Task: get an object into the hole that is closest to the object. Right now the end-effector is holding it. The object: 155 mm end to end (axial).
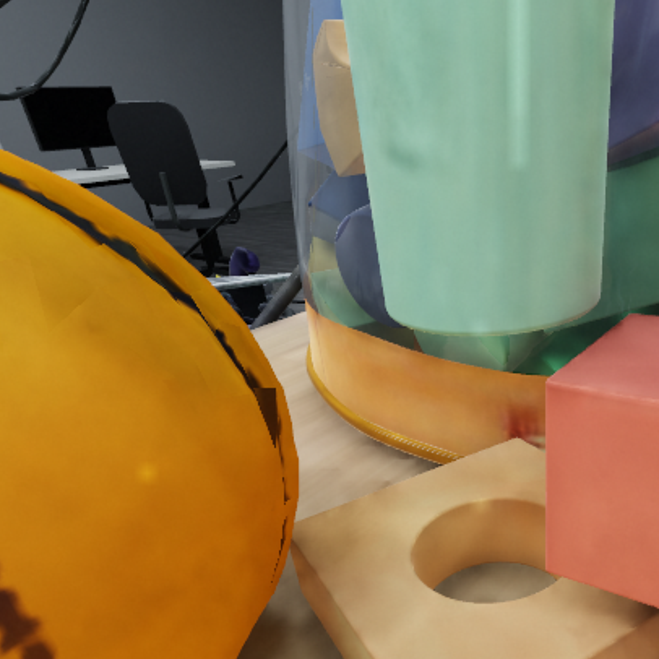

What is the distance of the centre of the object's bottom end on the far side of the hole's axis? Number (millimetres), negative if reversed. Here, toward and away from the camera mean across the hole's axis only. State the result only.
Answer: -3
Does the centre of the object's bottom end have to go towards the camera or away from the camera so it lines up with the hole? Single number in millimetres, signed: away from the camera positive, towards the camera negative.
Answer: 3
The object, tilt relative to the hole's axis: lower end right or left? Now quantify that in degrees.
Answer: right, 1°
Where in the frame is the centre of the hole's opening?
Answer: (494, 545)
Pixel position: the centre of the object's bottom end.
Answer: (493, 302)
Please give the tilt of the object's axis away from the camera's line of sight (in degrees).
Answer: 74°
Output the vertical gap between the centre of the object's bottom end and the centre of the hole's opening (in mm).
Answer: 56 mm
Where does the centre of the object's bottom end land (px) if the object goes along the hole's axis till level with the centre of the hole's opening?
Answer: (501, 553)
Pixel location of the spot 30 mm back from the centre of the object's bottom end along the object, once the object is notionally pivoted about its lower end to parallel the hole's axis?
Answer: (485, 96)
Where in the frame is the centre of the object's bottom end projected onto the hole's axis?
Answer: (484, 298)
